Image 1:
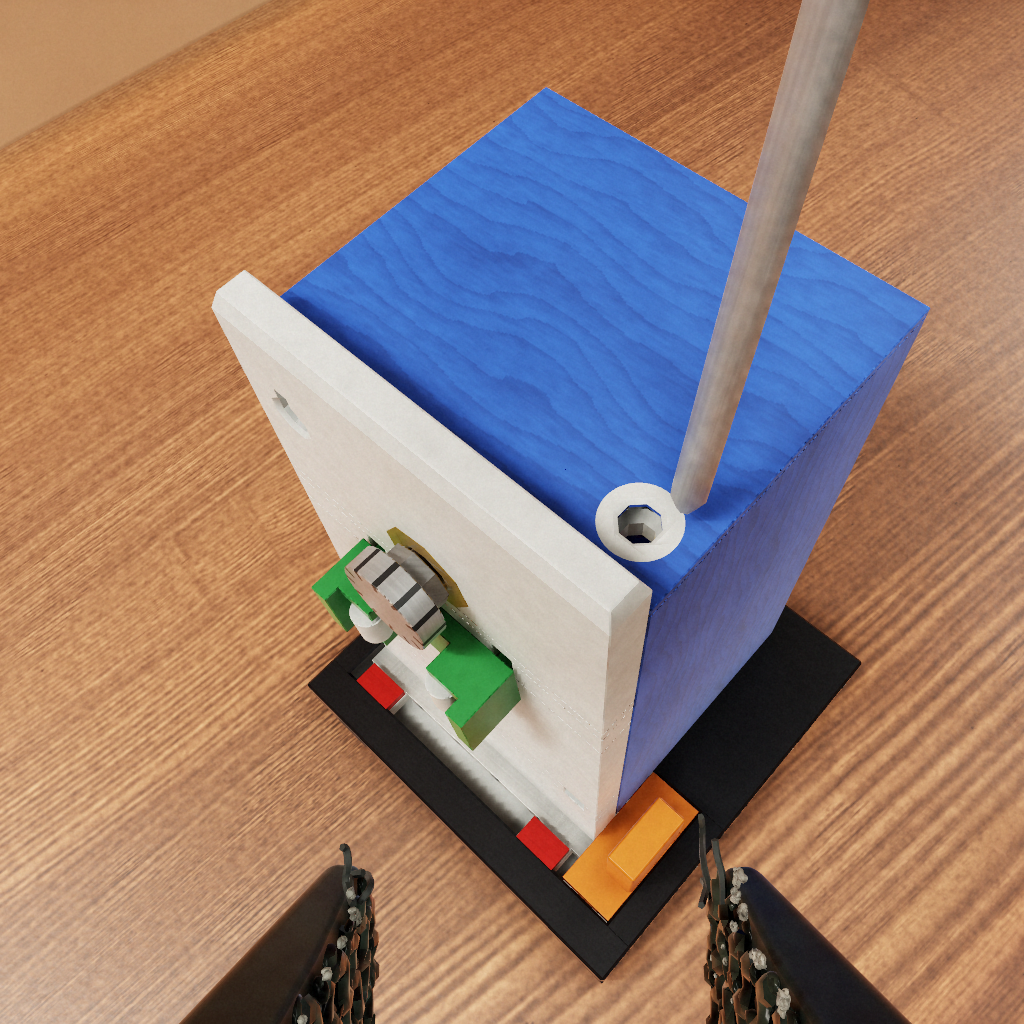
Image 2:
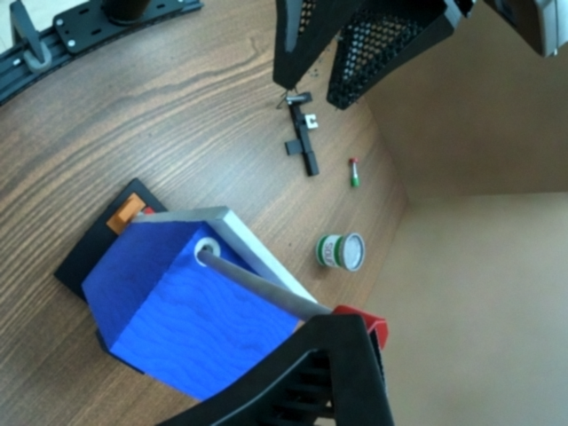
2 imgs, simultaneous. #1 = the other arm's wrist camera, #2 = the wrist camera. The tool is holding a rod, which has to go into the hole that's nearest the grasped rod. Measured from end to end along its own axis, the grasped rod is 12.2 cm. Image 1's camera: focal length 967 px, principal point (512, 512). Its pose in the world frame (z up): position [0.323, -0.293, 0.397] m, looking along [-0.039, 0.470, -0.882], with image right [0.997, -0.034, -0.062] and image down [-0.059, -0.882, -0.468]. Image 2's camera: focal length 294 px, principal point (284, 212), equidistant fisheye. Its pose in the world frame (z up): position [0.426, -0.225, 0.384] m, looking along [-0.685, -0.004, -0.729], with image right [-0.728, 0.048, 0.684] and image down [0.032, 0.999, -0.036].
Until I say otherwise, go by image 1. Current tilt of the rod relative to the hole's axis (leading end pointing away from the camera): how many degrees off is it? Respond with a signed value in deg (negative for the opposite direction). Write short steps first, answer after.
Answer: Leading end at (684, 508)
50 mm back along its center line: (740, 320)
If it were straight, that would be at (716, 351)
The difference has a component of 36.7 px further from the camera
At about 5.21 px/mm, that's 36.7 / 5.21 = 7.0 mm
Its tail end leans asin(7.0 / 50) = 8° that way, so its leading end points nearer to the camera
=> -8

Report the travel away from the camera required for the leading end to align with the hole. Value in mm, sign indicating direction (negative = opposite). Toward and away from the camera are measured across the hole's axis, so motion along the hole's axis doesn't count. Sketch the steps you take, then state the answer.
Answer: Image 1: leading end at (684, 508), hole at (640, 521)
Image 2: leading end at (199, 253), hole at (207, 251)
Let g be the gap along the axis, d the offset away from image 1's camera, and s the offset to the right in image 1
s ≈ 8.3 mm
In image 1 it looks 3.7 mm out along the axis: 0.46 g + 0.89 d - 0.04 s = 3.7
In image 2 it looks 1.9 mm across the axis (down is positive): 1.0 d = 1.9
Solving: g = 5.1 mm, d = 1.9 mm
=> -1.9
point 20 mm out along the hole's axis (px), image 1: (646, 471)
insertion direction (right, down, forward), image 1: [0.06, 0.47, 0.88]
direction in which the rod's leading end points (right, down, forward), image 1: [-0.03, 0.58, 0.82]
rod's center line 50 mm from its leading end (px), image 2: (240, 277)
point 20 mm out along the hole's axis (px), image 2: (224, 254)
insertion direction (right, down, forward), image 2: [-0.68, 0.04, 0.73]
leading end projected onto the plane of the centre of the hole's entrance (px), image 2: (195, 253)
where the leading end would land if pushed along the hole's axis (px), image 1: (682, 519)

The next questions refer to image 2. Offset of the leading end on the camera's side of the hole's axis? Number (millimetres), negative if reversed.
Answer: 8.2

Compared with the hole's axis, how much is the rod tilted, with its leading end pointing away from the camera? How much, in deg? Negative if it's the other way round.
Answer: 3

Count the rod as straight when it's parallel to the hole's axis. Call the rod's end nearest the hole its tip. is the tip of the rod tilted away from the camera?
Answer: yes
